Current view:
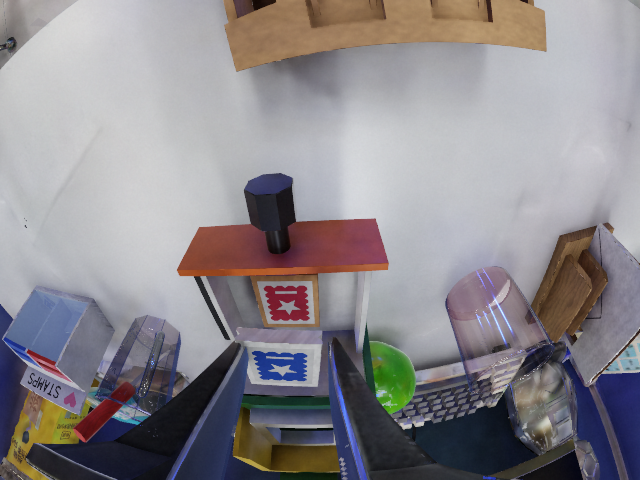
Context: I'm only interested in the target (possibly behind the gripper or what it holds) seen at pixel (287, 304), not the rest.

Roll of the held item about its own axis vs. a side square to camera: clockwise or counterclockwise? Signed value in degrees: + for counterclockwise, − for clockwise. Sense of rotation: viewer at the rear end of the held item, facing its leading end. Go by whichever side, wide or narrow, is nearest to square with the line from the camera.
5

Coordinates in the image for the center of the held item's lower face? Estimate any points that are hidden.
x=282, y=355

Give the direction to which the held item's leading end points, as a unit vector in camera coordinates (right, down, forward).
[-0.02, -0.63, 0.78]

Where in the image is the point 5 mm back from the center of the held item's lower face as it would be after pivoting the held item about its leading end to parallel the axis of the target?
x=281, y=365

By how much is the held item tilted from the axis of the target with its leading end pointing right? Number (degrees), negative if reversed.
0

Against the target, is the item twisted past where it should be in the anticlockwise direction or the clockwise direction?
clockwise

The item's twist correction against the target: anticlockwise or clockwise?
The twist correction is anticlockwise.

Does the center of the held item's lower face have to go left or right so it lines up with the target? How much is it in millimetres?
0 mm

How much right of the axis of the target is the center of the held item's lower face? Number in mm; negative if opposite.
0

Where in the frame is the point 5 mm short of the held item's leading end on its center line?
x=281, y=365

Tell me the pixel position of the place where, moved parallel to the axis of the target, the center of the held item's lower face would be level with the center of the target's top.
x=287, y=298

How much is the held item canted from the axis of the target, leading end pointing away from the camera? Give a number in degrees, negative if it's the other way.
-1

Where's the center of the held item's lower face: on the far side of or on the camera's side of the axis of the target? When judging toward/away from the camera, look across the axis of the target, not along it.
camera's side

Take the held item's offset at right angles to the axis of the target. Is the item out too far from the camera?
No

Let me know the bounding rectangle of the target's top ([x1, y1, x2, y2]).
[249, 275, 319, 327]
